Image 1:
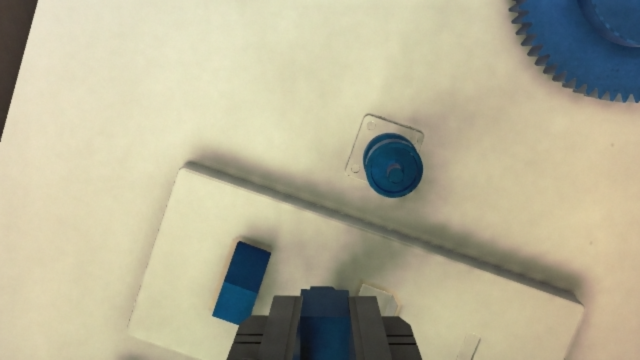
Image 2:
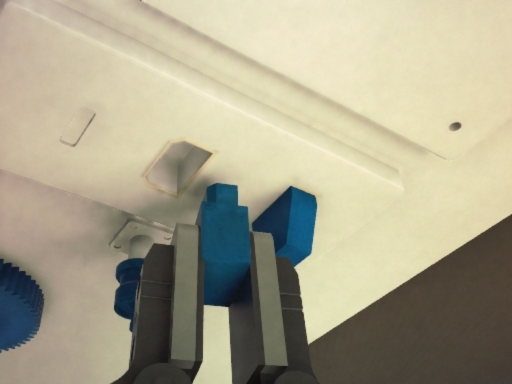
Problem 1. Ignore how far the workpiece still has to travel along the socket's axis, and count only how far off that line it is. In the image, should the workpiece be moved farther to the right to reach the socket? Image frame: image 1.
Yes
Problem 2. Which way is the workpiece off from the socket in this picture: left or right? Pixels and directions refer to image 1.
left
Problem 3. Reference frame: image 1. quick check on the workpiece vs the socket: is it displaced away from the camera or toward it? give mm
toward the camera, 5.5 mm
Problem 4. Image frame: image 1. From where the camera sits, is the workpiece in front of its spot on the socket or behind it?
in front
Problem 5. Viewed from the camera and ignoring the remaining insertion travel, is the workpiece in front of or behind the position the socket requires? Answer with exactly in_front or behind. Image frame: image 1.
in_front
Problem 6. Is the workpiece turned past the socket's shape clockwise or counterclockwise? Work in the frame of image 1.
counterclockwise
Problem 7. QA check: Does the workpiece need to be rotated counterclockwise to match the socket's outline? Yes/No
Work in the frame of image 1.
No
